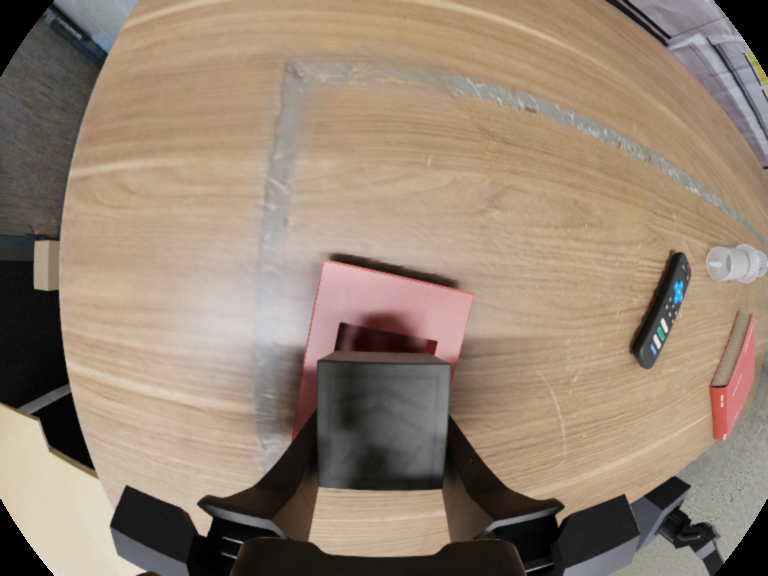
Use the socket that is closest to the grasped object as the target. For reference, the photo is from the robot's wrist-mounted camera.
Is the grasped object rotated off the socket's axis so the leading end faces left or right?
Right

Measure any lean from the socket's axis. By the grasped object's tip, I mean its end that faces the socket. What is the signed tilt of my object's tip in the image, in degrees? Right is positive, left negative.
2.9°

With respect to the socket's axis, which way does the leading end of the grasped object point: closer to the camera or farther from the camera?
Farther

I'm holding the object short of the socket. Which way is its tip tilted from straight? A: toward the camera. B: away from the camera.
B

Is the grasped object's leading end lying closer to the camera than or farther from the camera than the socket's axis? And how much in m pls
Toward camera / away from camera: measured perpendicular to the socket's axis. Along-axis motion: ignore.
Farther, 0.0082 m

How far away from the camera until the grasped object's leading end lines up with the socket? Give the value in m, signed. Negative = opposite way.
-0.0082

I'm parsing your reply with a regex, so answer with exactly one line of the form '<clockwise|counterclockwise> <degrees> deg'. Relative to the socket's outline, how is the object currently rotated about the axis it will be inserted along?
counterclockwise 10.3 deg

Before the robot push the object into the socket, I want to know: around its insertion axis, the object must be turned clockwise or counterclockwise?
Clockwise

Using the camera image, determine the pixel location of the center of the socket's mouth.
(378, 382)

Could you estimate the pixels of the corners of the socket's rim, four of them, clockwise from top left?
(339, 321), (438, 340), (412, 432), (320, 418)

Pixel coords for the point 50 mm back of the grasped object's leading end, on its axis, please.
(382, 430)

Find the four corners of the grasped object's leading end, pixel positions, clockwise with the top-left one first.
(335, 350), (429, 352), (425, 446), (334, 444)

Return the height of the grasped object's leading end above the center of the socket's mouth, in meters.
0.0084 m

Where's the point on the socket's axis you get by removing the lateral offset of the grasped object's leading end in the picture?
(380, 387)

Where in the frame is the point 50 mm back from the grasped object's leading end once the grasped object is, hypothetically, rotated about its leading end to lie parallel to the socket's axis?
(395, 451)

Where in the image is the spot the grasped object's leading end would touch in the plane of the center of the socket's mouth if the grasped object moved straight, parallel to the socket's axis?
(379, 395)
